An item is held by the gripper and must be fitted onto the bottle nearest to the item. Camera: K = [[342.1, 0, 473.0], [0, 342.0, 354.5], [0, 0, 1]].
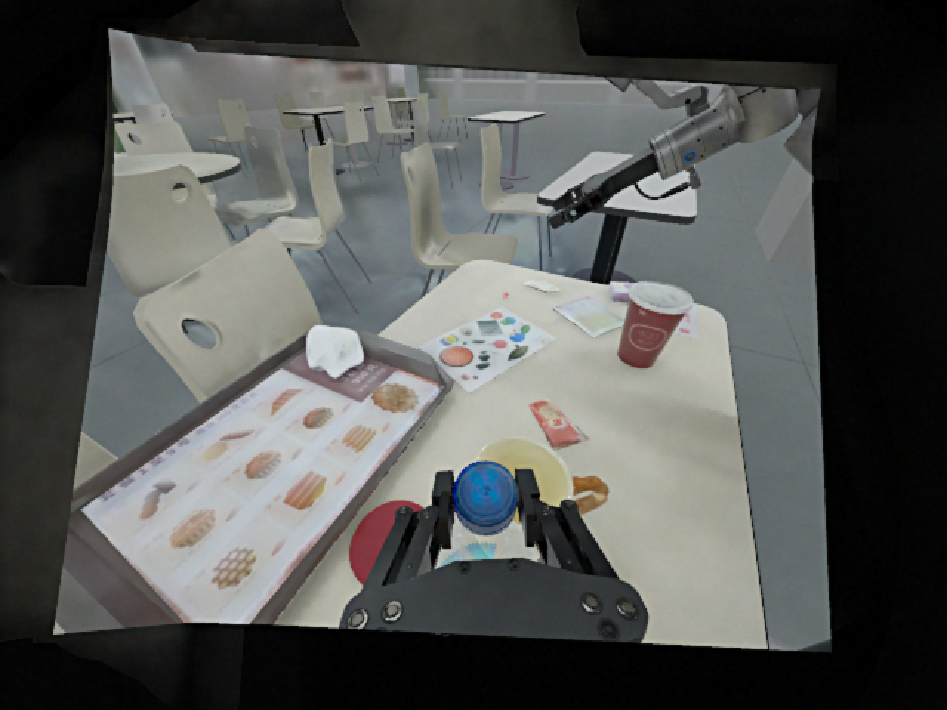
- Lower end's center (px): [485, 502]
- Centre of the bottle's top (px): [485, 535]
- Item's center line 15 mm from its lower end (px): [485, 491]
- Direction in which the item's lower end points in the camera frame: [0.02, 0.67, 0.75]
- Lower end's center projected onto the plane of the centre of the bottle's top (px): [484, 512]

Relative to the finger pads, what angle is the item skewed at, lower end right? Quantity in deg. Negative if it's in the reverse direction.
0

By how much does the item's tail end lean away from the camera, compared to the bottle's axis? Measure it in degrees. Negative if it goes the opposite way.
-9

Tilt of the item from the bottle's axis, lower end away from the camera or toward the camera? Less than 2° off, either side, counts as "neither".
Away

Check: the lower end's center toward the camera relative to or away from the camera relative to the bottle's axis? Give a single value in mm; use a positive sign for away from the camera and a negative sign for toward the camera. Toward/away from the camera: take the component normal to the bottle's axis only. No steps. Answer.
11.4

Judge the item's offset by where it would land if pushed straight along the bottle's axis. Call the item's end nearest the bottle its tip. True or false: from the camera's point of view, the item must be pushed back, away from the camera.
False
